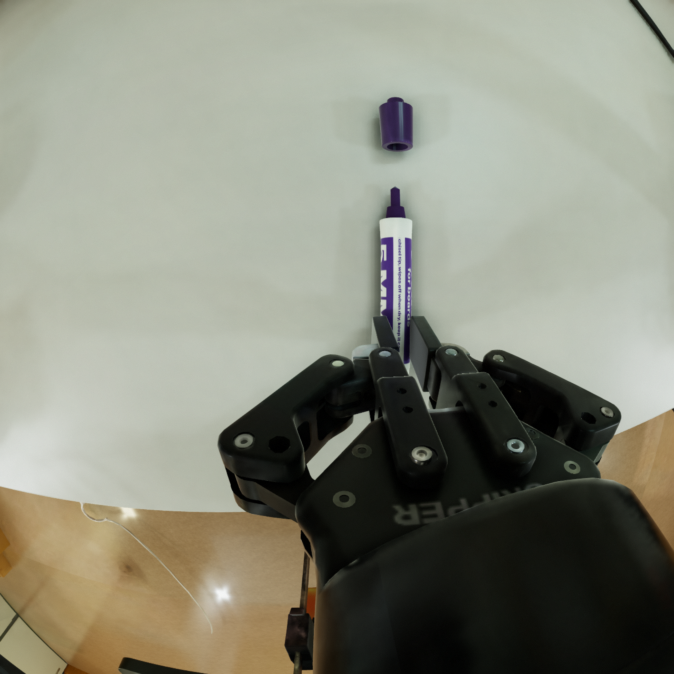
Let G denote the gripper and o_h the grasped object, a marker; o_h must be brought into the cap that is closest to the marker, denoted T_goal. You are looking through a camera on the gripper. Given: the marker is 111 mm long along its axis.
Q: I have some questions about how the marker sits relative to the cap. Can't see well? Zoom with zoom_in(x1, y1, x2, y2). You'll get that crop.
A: zoom_in(330, 110, 450, 230)
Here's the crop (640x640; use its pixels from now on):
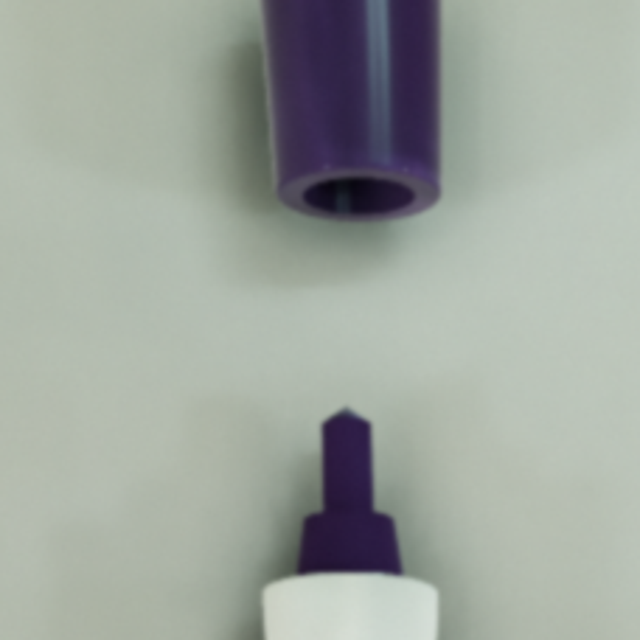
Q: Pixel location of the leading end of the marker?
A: (345, 406)
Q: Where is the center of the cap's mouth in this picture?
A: (358, 196)
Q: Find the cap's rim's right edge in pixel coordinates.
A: (415, 196)
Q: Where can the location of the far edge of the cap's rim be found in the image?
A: (359, 214)
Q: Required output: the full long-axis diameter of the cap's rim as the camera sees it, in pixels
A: 113 px
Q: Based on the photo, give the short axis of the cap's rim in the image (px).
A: 37 px
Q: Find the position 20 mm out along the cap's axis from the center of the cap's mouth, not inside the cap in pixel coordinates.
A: (364, 382)
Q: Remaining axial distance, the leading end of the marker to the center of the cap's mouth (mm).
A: 21.9 mm
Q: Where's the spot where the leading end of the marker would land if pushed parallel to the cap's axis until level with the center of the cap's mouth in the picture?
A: (340, 204)
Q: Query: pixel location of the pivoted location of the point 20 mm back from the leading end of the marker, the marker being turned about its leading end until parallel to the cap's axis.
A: (348, 601)
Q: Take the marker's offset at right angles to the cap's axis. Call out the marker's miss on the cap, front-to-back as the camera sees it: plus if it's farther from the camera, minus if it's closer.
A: +2.4 mm
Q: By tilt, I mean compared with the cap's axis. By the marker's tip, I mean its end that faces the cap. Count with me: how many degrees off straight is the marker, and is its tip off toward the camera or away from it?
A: 4 degrees, away from the camera.
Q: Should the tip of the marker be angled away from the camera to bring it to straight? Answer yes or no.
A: no
